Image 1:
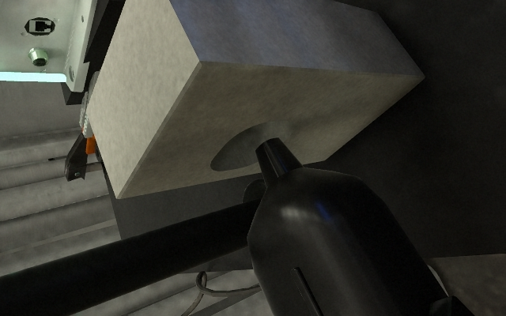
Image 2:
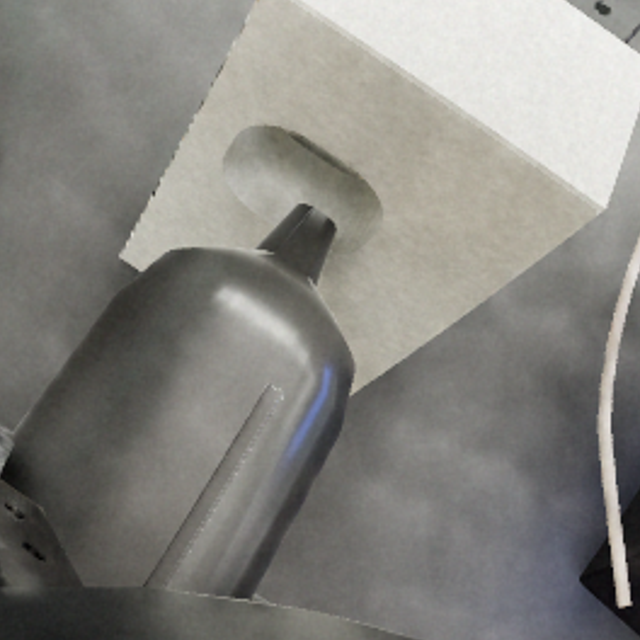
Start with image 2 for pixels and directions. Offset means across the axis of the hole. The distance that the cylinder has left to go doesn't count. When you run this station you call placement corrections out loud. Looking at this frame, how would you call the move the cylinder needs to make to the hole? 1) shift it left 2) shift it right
1
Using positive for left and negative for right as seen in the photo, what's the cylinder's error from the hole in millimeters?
-5.0 mm
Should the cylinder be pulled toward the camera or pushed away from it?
pulled
